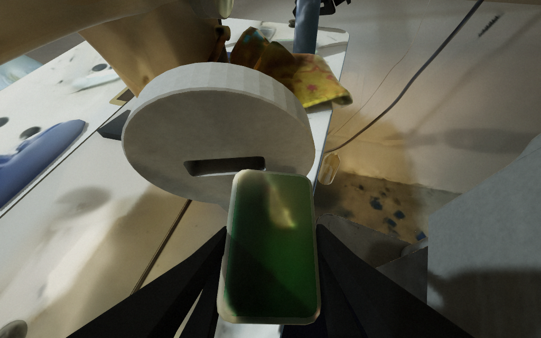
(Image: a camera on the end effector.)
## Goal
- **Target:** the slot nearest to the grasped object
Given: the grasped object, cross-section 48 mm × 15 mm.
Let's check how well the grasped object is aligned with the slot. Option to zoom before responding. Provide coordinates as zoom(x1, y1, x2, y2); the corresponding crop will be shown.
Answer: zoom(80, 18, 400, 338)
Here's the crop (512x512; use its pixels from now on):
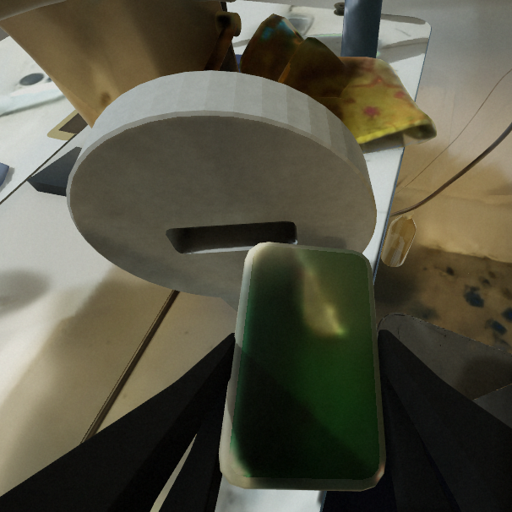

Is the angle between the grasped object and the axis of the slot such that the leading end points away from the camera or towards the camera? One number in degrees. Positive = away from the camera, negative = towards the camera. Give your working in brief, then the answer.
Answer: Leading end at (308, 251)
50 mm back along its center line: (304, 389)
If it were straight, that would be at (319, 387)
The difference has a component of 3.4 px away from the camera
At about 0.72 px/mm, that's 3.4 / 0.72 = 4.7 mm
Its tail end leans asin(4.7 / 50) = 5° that way, so its leading end points towards the camera
Answer: -5

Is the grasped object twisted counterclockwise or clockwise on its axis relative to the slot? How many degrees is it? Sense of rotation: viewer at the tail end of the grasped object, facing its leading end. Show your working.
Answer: Across its leading end, its midline runs from (256, 247) to (358, 256)
Matched to the slot, that would run from (257, 251) to (360, 252)
So it's rolled about 10° clockwise
Answer: clockwise, 10°

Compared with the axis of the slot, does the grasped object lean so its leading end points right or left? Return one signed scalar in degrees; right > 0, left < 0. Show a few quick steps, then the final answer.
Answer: Leading end at (308, 251)
50 mm back along its center line: (304, 389)
If it were straight, that would be at (319, 387)
The difference has a component of 13.3 px left
At about 3.15 px/mm, that's 13.3 / 3.15 = 4.2 mm
Its tail end leans asin(4.2 / 50) = 5° that way, so its leading end points right
Answer: 5

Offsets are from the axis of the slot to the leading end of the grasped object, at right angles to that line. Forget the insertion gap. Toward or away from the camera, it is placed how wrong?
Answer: Too much toward the camera

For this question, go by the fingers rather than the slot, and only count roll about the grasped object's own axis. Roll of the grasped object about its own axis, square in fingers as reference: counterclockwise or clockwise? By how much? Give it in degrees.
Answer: clockwise, 9°
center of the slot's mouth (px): (234, 238)
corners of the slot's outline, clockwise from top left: (162, 229), (295, 220), (297, 246), (178, 254)
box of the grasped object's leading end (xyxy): [256, 238, 363, 264]
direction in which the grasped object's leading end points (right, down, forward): [0.03, -0.87, 0.49]

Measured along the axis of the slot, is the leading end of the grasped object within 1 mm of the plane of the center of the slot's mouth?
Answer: no
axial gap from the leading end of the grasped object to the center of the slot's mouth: 8.6 mm
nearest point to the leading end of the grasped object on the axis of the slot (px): (232, 256)
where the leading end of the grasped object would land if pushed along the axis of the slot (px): (307, 234)
